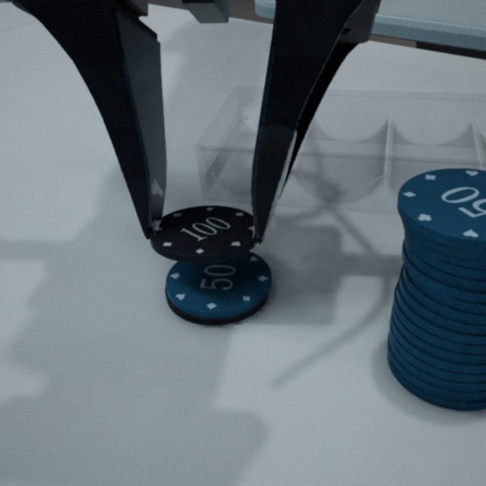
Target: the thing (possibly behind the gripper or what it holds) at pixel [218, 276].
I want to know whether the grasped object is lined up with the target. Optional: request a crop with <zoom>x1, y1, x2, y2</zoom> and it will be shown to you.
<zoom>100, 160, 320, 380</zoom>
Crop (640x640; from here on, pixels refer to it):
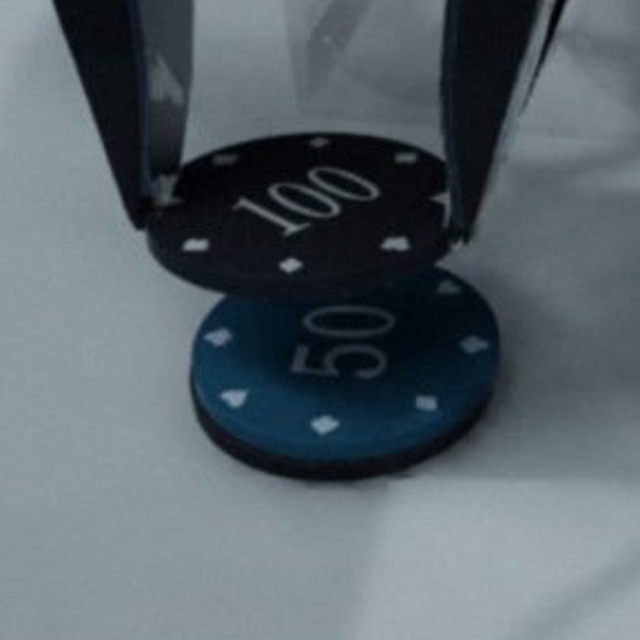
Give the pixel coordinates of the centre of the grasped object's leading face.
(307, 221)
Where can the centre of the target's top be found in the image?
(345, 340)
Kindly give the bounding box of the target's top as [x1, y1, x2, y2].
[190, 252, 498, 442]
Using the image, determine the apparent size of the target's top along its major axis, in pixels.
310 px
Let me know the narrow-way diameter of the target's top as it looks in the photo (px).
189 px
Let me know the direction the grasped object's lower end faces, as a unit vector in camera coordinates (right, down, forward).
[0.03, 0.88, 0.47]
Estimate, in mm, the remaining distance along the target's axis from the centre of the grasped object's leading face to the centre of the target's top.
17.2 mm
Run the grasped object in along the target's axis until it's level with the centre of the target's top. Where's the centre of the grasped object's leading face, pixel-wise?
(319, 335)
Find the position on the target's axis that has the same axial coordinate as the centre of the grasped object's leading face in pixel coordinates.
(334, 225)
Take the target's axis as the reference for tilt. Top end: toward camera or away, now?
away
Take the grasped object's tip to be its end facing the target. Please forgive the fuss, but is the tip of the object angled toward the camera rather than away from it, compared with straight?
Yes
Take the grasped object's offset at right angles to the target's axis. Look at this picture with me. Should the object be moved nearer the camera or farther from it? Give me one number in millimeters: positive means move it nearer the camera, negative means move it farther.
+1.5 mm
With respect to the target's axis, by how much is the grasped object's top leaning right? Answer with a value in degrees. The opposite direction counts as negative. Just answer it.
2
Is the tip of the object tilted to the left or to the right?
The tip is tilted to the left.
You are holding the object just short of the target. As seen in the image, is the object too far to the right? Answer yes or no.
No
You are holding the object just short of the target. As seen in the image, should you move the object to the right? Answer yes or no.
Yes
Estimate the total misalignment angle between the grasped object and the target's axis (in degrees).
7 degrees
